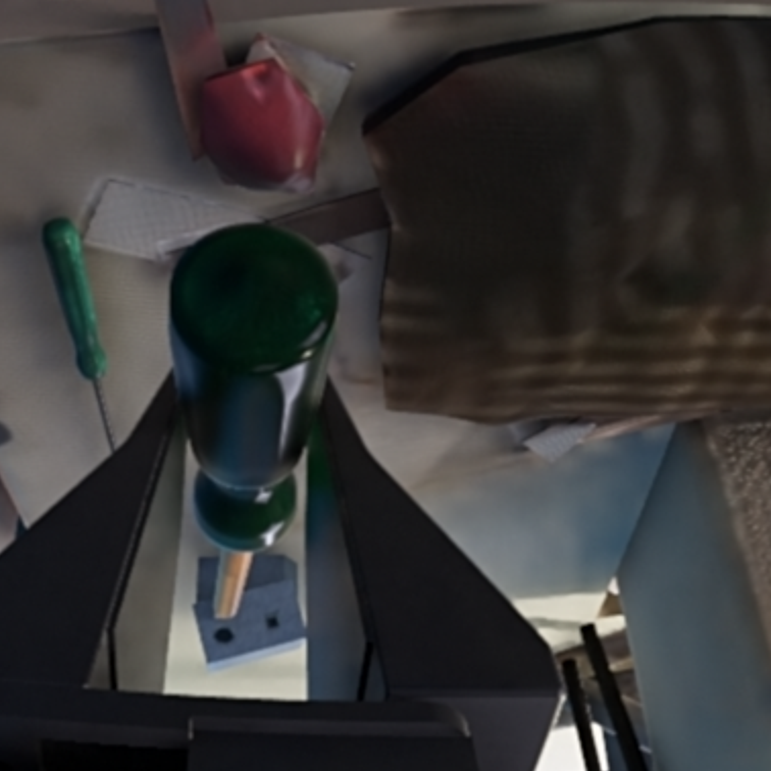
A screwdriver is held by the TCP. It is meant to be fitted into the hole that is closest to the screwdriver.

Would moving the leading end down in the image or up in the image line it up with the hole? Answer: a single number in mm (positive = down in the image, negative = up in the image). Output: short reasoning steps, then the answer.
Leading end at [223, 615], hole at [223, 632]
Gap along the axis ≈ 1.2 mm
Pushed straight in, it lands at [223, 616]
Its miss has a component of 16.5 px up in the image
Scale that way ≈ 2.98 px/mm
Offset = 16.5 / 2.98 = 5.5 mm
Final answer: 5.5
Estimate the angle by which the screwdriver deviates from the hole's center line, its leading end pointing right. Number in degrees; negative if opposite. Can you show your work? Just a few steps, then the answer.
Leading end at [223, 615]
50 mm back along its center line: [225, 578]
If it were straight, that would be at [224, 592]
The difference has a component of 1.6 px right
At about 3.59 px/mm, that's 1.6 / 3.59 = 0.4 mm
Its back end leans asin(0.4 / 50) = 0° that way
Final answer: 0
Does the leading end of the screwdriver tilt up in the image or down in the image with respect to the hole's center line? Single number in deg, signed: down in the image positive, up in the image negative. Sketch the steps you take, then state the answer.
Leading end at [223, 615]
50 mm back along its center line: [225, 578]
If it were straight, that would be at [224, 592]
The difference has a component of 13.7 px up in the image
At about 3.53 px/mm, that's 13.7 / 3.53 = 3.9 mm
Its back end leans asin(3.9 / 50) = 4° that way, so its leading end points down in the image
Final answer: 4
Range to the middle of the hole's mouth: 31.2 cm
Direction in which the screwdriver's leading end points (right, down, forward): [-0.02, 0.41, 0.91]
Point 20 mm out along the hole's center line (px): [223, 625]
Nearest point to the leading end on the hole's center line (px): [223, 632]
